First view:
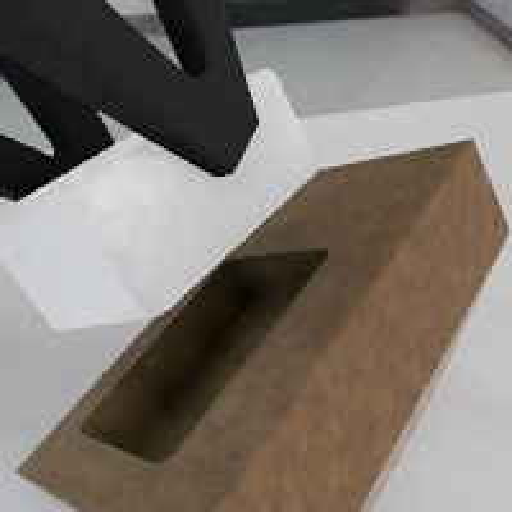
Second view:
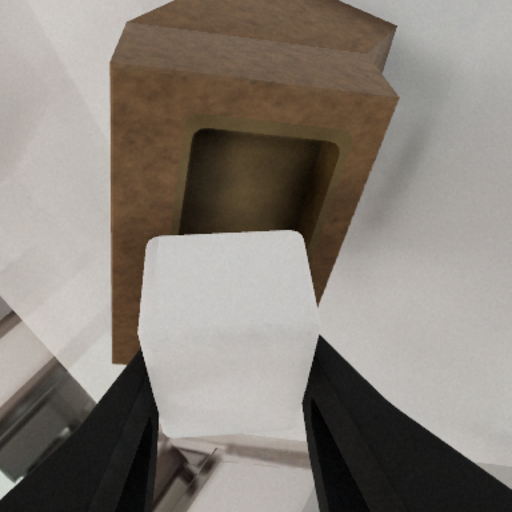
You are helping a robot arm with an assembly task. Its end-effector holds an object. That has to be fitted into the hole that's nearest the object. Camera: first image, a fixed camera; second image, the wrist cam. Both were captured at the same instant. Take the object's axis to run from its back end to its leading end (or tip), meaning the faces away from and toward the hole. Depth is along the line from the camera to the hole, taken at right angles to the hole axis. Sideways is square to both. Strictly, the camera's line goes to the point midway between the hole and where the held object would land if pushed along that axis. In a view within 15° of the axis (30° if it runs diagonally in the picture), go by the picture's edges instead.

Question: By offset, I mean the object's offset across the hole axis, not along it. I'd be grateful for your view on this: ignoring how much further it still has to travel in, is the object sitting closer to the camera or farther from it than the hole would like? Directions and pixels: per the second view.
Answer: farther
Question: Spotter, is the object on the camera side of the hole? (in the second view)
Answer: No
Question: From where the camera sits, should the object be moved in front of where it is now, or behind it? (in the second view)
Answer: in front
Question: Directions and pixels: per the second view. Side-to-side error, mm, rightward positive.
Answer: -6.9 mm
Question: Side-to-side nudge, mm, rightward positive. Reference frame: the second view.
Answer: 6.9 mm
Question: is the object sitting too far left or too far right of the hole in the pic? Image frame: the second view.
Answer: too far left
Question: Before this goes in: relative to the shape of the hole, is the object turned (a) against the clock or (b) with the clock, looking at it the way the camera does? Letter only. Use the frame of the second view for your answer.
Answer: a
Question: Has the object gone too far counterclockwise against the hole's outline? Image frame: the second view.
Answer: Yes
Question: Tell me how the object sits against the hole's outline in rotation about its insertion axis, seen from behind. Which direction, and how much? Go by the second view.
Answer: Counterclockwise, 10 degrees
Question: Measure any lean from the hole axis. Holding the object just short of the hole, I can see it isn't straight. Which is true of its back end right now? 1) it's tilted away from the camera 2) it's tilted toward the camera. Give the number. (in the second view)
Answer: 1
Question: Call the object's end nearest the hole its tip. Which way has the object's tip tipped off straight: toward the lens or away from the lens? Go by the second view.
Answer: Toward the lens, by 8°.
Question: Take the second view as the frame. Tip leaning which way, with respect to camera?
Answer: Toward the camera.
